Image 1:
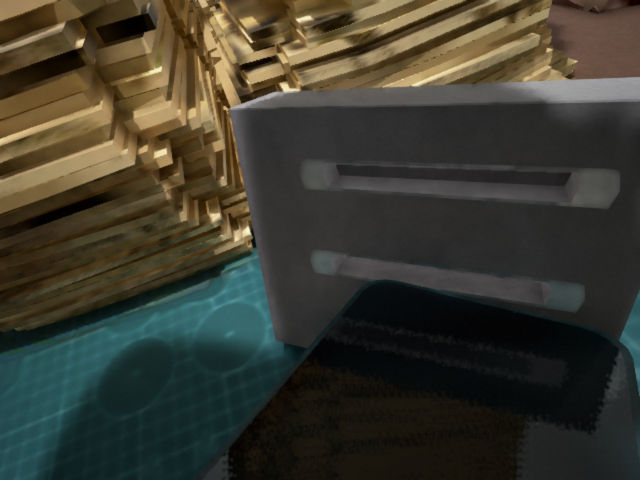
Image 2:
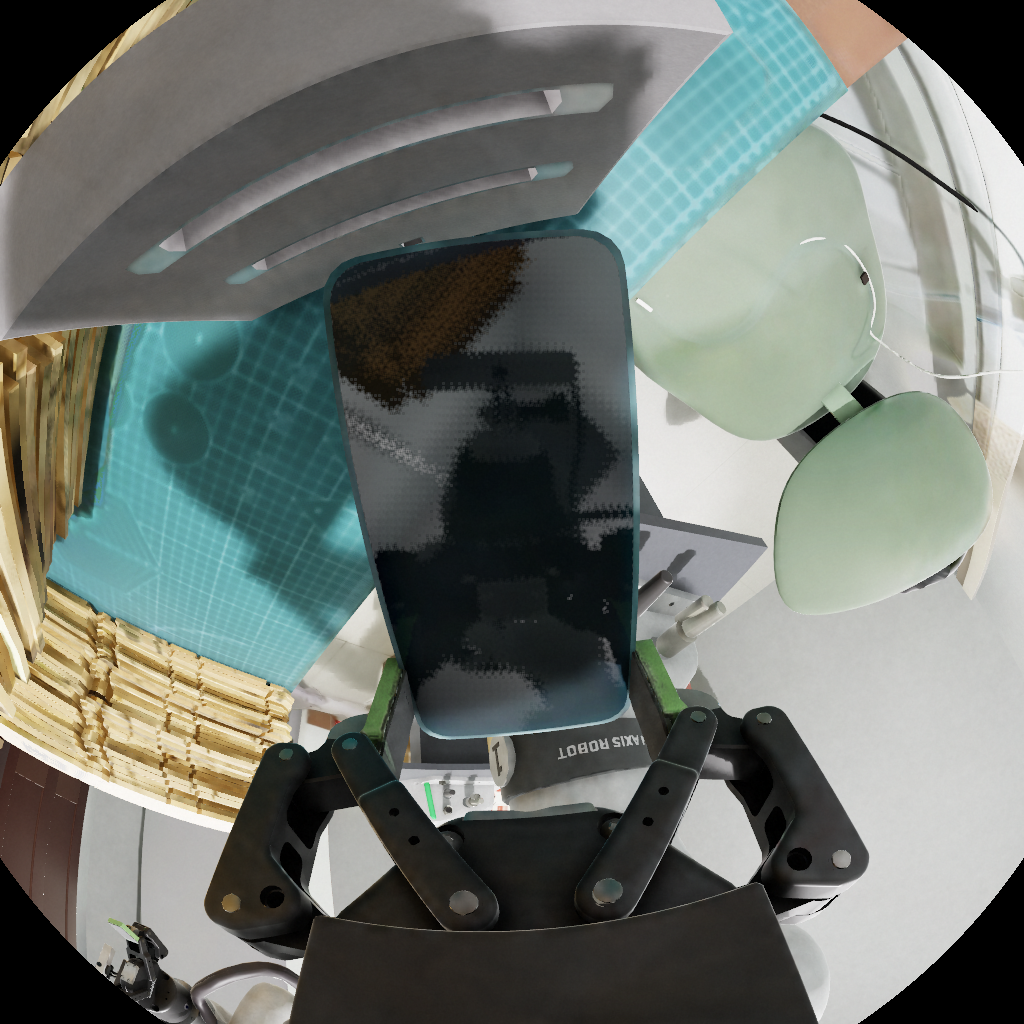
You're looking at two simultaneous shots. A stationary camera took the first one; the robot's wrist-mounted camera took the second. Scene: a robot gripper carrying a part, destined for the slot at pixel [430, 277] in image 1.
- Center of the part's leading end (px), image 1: (479, 309)
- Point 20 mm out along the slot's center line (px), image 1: (422, 309)
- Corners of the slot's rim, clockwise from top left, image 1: (330, 253), (554, 283), (548, 305), (332, 272)
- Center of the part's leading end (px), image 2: (468, 237)
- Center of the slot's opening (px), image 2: (387, 212)
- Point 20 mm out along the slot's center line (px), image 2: (405, 275)
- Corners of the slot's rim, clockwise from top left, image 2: (247, 267), (540, 166), (535, 179), (264, 271)
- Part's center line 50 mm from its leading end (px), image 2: (487, 416)
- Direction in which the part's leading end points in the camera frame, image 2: [-0.10, -0.94, -0.33]
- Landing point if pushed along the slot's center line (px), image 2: (454, 191)
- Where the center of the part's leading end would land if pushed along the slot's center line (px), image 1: (481, 284)
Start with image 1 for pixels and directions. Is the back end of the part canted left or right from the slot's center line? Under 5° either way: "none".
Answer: Left
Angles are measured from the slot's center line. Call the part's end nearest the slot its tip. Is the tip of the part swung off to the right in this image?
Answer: Yes.
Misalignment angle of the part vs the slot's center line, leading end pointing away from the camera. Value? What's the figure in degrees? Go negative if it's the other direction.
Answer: +3
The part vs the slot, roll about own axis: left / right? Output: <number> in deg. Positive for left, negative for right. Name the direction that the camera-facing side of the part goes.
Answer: 0
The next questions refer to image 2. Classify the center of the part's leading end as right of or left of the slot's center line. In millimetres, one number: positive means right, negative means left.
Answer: +18.7
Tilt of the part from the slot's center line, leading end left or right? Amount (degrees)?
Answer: Right, 9°
